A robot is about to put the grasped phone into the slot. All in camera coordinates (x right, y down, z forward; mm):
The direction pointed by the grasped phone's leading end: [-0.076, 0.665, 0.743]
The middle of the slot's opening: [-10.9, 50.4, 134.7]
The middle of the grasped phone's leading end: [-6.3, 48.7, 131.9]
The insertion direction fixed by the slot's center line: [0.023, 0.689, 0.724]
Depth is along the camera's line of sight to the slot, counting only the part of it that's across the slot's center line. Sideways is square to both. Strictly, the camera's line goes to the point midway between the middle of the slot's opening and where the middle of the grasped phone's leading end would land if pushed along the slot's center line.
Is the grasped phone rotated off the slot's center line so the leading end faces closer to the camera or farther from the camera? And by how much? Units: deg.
3° farther

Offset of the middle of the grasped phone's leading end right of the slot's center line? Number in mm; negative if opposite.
4.5

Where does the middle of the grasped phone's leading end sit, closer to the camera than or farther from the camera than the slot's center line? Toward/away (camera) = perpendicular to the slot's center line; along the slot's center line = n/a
closer

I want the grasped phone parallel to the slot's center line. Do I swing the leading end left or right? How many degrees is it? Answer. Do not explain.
5° right
